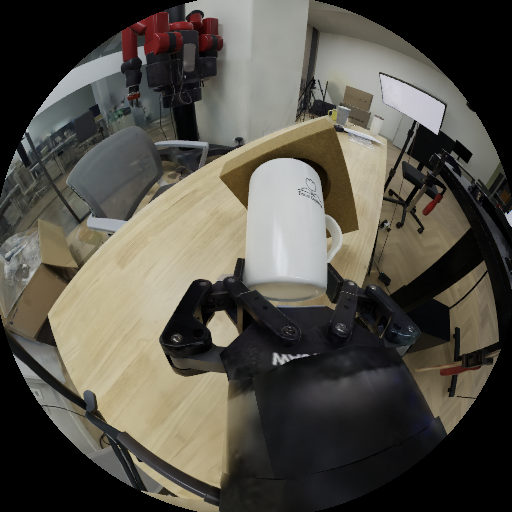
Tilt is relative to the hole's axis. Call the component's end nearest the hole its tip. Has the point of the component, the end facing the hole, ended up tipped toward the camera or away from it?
Toward the camera

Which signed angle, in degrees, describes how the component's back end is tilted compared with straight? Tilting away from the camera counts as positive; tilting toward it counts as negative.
+6°

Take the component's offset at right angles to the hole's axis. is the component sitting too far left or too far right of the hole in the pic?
too far left

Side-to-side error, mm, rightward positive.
-13.5 mm

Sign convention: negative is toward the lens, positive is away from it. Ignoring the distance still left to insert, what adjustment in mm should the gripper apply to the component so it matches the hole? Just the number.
9.8

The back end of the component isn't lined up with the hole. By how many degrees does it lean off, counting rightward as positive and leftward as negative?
-2°
